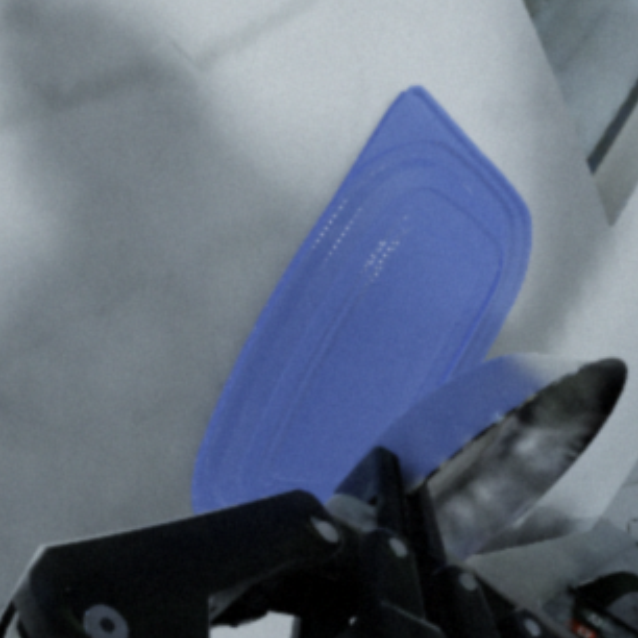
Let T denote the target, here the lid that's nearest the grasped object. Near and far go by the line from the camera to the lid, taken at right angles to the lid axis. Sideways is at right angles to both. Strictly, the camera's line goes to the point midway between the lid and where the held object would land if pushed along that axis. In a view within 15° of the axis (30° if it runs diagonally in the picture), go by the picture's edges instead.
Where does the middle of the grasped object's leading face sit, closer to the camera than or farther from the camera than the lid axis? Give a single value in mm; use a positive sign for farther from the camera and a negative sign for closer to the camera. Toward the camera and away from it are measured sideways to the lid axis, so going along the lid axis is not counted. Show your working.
Leading end at (441, 447), lid at (384, 372)
Gap along the axis ≈ 22.5 mm
Pushed straight on, it lands at (399, 414)
Its miss has a component of 37.8 px farther from the camera
Scale that way ≈ 1.46 px/mm
Offset = 37.8 / 1.46 = 25.9 mm
=> 25.9

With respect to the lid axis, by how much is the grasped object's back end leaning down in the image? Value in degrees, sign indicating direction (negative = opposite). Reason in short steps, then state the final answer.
Leading end at (441, 447)
20 mm back along its center line: (475, 487)
If it were straight, that would be at (481, 478)
The difference has a component of 10.8 px down in the image
At about 2.8 px/mm, that's 10.8 / 2.8 = 3.9 mm
Its back end leans asin(3.9 / 20) = 11° that way, so its leading end points up in the image
=> 11
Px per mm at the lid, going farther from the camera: 1.6
